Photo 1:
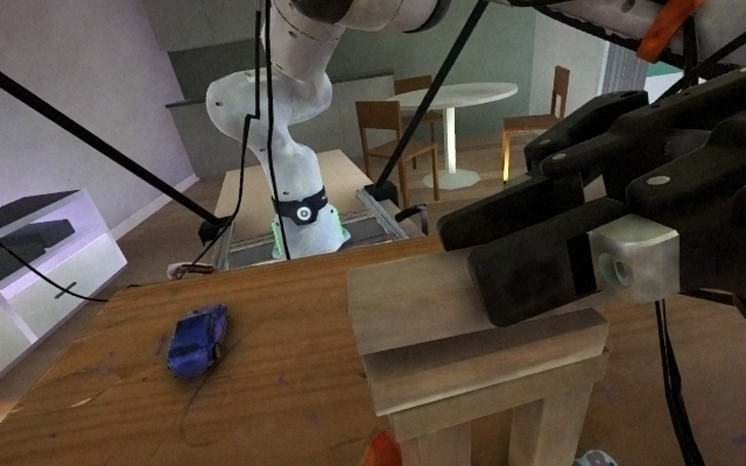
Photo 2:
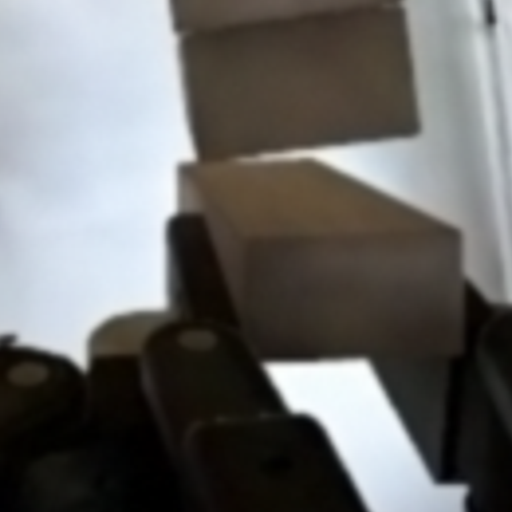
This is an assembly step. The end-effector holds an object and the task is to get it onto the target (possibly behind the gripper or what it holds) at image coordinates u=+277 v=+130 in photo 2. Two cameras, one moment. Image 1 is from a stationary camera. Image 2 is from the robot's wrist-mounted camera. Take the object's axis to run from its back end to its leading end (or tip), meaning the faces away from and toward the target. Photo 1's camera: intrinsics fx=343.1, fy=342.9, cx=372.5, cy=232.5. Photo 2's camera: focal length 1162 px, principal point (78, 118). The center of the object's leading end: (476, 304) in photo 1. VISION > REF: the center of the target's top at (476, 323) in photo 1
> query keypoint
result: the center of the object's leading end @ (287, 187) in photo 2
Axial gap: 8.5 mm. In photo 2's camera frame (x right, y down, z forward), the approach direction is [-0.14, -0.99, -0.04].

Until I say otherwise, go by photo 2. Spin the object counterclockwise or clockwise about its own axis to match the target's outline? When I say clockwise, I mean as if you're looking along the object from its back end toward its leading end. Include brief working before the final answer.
Across its leading end, its midline runs from (202, 191) to (373, 184)
Matched to the target, that would run from (201, 189) to (374, 185)
So it's rolled about 5° clockwise
Answer: counterclockwise
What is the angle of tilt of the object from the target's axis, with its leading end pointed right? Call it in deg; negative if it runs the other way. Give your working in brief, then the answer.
Leading end at (287, 187)
10 mm back along its center line: (289, 256)
If it were straight, that would be at (296, 256)
The difference has a component of 7.5 px left
At about 7.05 px/mm, that's 7.5 / 7.05 = 1.1 mm
Its back end leans asin(1.1 / 10) = 6° that way, so its leading end points right
Answer: 6
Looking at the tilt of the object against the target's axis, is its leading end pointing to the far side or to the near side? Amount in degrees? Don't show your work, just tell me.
near side, 1°
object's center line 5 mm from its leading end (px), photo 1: (475, 290)
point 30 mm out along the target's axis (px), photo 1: (477, 243)
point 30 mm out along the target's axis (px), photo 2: (304, 336)
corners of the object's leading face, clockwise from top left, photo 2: (175, 161), (315, 156), (465, 229), (244, 237)
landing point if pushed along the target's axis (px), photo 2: (280, 129)
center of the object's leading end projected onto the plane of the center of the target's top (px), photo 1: (476, 324)
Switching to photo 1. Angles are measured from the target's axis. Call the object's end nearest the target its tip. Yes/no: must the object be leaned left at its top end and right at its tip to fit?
no
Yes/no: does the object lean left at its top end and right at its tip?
yes
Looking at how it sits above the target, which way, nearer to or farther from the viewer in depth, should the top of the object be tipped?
Toward the viewer
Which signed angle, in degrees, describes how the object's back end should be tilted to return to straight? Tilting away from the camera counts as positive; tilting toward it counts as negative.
-5°
